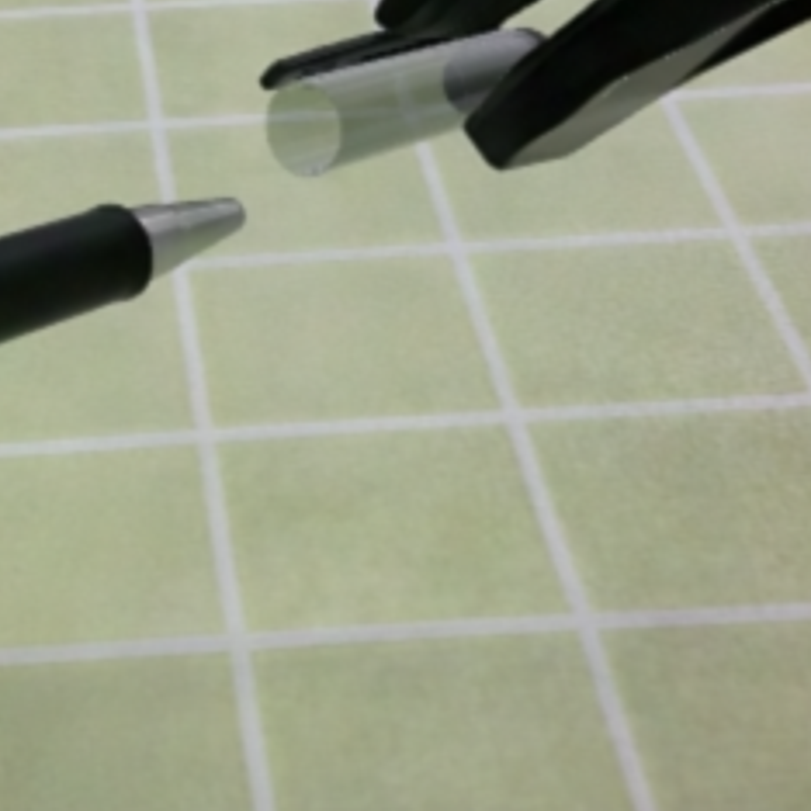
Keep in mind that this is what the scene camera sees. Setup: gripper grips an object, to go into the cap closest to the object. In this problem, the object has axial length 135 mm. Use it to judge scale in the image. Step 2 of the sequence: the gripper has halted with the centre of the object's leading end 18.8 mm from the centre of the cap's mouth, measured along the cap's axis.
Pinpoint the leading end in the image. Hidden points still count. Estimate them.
[233, 213]
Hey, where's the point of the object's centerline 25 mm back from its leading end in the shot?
[37, 277]
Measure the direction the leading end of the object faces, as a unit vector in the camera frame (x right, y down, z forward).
[0.73, -0.29, 0.62]
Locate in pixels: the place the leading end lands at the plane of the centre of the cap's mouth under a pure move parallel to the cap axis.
[355, 175]
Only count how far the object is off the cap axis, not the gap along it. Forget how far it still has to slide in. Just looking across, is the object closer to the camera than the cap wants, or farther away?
closer
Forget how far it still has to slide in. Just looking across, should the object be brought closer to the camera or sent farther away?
farther away
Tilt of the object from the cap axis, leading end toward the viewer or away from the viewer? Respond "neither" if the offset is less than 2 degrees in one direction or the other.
neither
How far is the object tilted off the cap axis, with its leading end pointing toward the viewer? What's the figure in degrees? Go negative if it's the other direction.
1
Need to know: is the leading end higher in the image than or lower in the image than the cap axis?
lower
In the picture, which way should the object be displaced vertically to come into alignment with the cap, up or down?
Up
